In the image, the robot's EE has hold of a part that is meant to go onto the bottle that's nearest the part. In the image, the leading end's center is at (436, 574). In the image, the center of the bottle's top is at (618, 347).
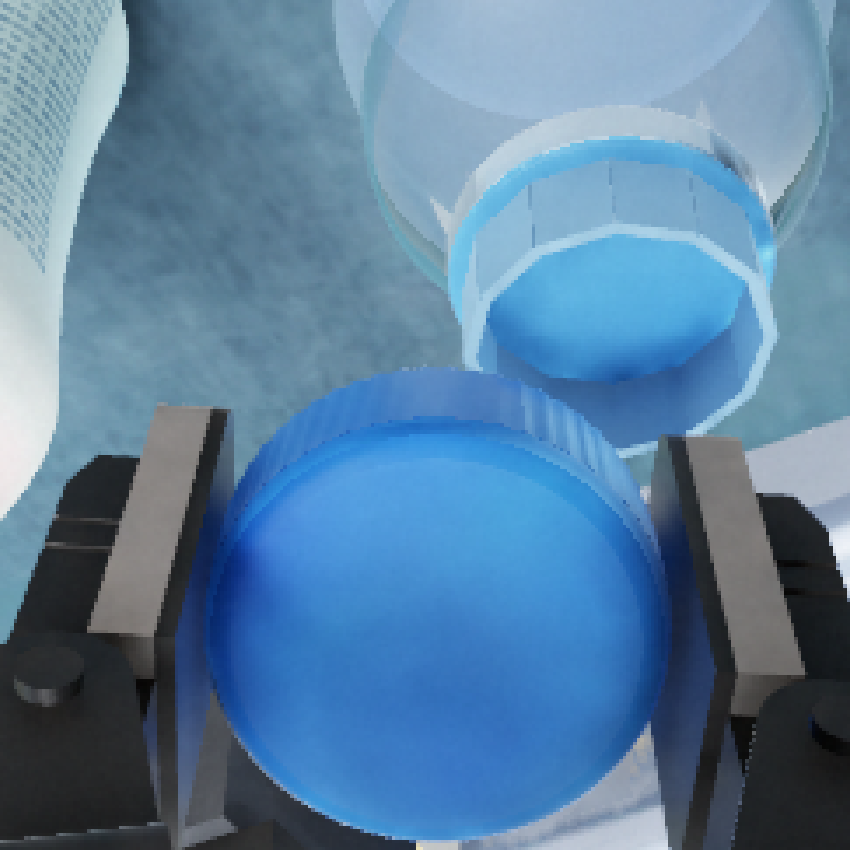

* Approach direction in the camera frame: [0.04, -0.71, 0.70]
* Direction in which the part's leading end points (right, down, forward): [0.06, -0.36, 0.93]
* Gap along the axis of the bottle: 42 mm
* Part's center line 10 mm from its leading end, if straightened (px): (436, 659)
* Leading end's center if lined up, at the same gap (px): (654, 639)
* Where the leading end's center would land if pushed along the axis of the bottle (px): (433, 284)

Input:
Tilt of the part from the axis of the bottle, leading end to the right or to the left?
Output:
Left

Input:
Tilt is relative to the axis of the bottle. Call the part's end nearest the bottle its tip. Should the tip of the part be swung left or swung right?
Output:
It should be swung right.

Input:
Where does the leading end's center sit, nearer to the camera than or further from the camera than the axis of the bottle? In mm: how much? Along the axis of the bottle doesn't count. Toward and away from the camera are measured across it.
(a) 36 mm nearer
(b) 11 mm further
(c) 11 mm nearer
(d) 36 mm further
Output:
c

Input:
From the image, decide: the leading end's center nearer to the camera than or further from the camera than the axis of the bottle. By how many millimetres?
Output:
11 mm nearer

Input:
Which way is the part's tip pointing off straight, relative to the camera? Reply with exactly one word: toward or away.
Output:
away

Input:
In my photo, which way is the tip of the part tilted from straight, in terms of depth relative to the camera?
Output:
Away from the camera
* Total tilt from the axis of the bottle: 24°
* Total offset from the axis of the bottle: 23 mm
